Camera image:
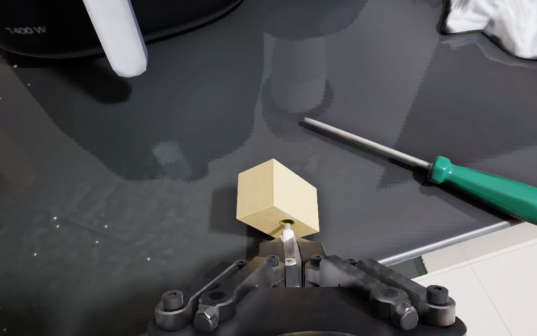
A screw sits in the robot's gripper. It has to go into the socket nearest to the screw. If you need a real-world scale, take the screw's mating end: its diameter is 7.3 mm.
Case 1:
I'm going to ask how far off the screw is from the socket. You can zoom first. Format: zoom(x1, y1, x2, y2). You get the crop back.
zoom(240, 190, 340, 290)
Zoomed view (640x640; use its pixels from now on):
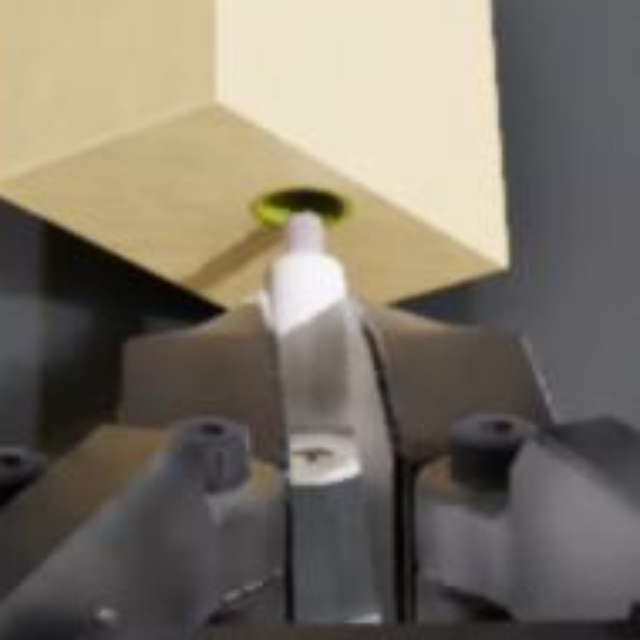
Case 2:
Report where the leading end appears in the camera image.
(301, 217)
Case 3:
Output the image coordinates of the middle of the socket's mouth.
(301, 208)
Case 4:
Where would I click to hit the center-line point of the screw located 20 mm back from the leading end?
(310, 423)
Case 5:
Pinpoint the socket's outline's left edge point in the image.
(257, 209)
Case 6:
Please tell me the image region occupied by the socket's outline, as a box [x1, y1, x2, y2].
[257, 189, 345, 226]
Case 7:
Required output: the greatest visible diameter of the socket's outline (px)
88 px
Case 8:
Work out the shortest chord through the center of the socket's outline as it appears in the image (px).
37 px
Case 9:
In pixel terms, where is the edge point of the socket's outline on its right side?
(346, 207)
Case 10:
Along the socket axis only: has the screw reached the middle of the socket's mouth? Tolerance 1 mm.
Yes
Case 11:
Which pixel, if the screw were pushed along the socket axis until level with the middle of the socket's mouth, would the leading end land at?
(301, 211)
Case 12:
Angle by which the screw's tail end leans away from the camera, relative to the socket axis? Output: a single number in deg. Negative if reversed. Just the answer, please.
-3
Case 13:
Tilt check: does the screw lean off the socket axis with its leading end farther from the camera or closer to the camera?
Farther
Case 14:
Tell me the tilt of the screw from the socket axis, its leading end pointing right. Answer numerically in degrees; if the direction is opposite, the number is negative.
-1
